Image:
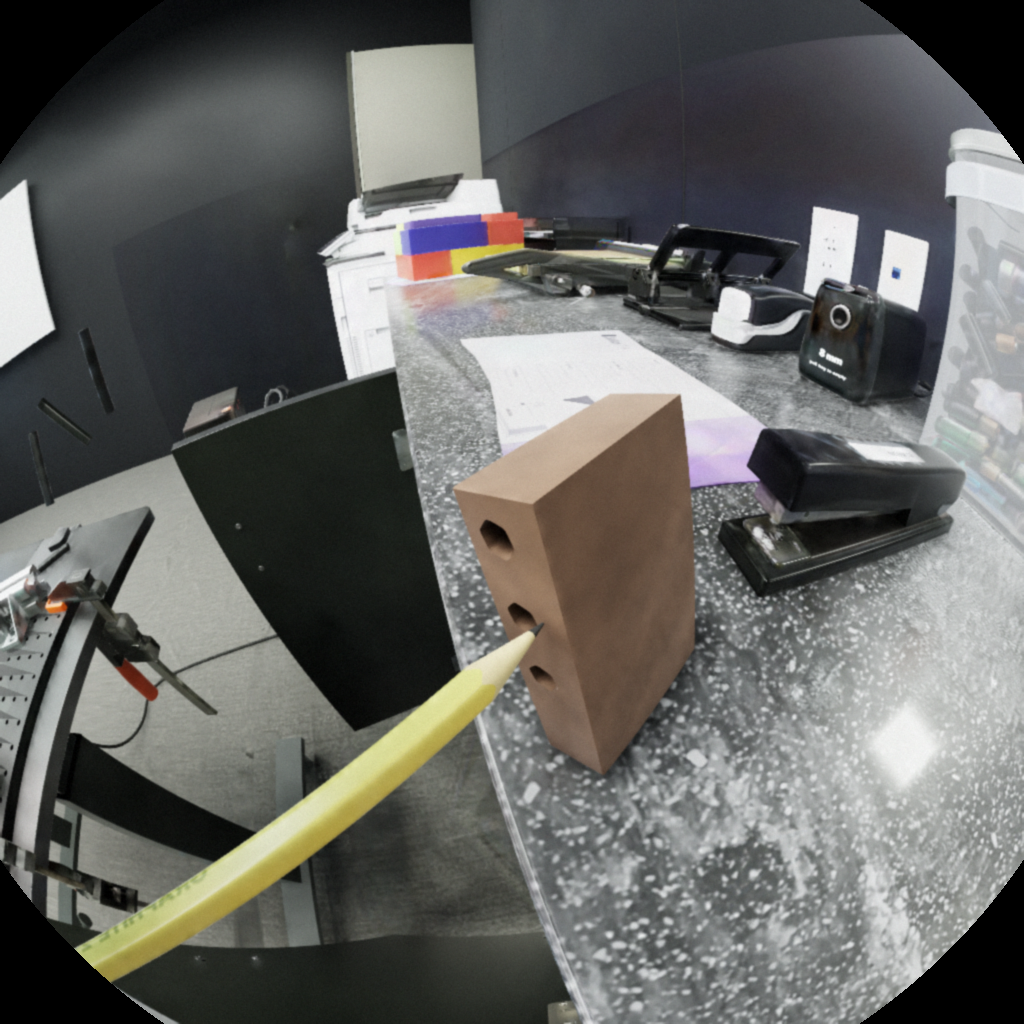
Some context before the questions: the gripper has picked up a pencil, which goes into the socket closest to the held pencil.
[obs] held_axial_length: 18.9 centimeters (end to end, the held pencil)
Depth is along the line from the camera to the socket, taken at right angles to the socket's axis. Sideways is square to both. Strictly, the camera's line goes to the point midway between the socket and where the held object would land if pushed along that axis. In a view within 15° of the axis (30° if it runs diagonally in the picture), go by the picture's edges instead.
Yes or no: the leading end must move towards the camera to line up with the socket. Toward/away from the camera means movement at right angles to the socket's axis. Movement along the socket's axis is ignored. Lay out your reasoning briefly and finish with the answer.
Leading end at (543, 623), socket at (523, 619)
Gap along the axis ≈ 0.3 mm
Pushed straight in, it lands at (544, 622)
Its miss has a component of 13.0 px towards the camera
Scale that way ≈ 2.41 px/mm
Offset = 13.0 / 2.41 = 5.4 mm
Final answer: No

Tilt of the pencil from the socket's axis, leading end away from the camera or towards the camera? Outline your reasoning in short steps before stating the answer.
If it were straight, the pencil would be seen about 63° from end-on
It's seen about 58° from end-on
Its rear end leans 63 - 58 = 5° towards the camera, so its leading end points away from the camera
Final answer: Away

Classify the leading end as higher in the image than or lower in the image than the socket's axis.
Lower
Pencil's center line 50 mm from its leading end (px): (315, 820)
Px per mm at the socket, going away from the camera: 2.3
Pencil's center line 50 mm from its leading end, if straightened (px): (318, 816)
